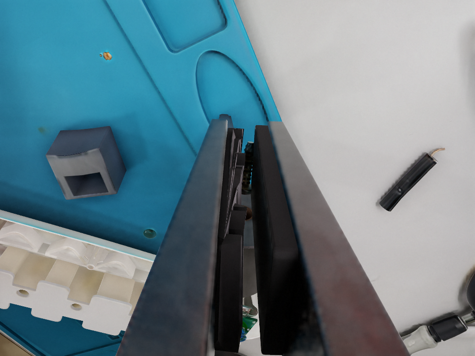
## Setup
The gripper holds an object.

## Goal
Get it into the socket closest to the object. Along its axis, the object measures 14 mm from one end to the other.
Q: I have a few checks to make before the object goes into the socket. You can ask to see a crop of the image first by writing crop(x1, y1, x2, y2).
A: crop(180, 130, 320, 270)
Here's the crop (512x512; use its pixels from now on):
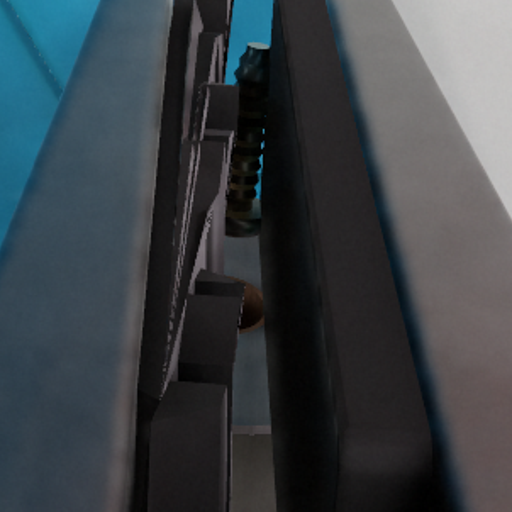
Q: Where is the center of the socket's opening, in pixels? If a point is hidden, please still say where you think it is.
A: x=221, y=303
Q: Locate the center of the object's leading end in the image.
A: x=231, y=229
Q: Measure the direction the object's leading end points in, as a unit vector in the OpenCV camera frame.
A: [-0.14, 0.91, 0.39]
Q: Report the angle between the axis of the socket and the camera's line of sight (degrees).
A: 50.8
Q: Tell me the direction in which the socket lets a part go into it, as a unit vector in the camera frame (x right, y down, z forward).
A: [-0.15, 0.82, 0.55]
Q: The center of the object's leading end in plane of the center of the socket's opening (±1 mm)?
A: No
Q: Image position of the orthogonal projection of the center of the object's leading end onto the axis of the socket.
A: x=240, y=210
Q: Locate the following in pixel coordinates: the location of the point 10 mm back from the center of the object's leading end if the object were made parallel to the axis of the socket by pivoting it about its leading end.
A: x=255, y=109
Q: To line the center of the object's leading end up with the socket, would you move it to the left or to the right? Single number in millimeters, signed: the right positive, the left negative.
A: 0.3
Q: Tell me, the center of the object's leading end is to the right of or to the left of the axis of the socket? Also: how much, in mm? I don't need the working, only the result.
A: 0.3 mm left
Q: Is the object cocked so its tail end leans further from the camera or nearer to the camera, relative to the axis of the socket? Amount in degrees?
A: 10.6 deg further
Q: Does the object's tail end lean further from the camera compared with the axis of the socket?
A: Yes
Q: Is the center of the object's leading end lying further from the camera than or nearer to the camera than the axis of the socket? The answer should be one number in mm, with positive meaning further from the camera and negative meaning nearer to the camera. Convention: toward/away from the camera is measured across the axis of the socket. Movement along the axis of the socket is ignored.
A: -2.5
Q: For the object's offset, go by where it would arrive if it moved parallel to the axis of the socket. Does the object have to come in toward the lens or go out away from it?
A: out
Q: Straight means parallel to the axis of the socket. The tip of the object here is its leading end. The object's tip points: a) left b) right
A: b
